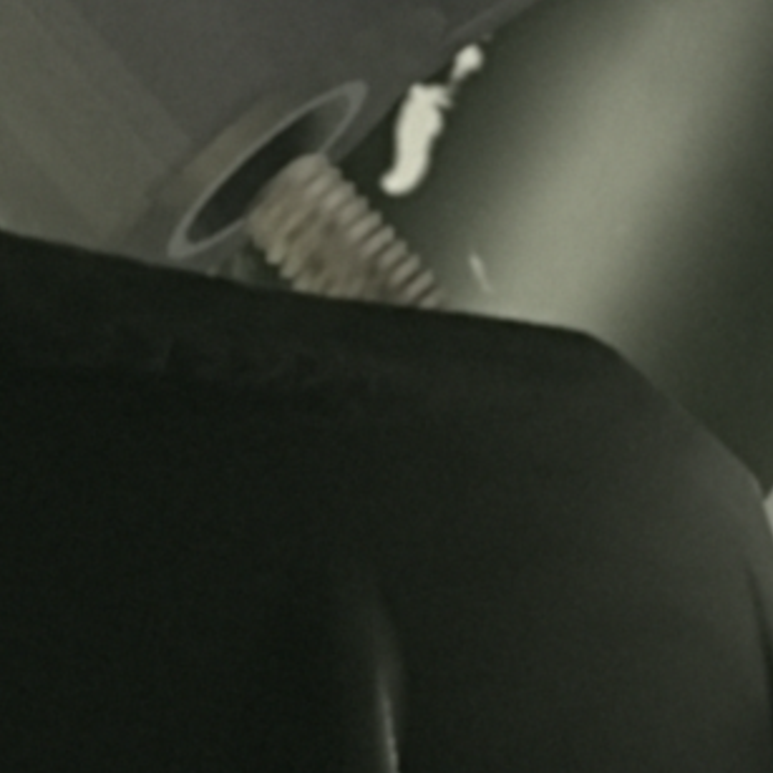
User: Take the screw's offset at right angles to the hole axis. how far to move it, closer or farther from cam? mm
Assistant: farther, 1.5 mm
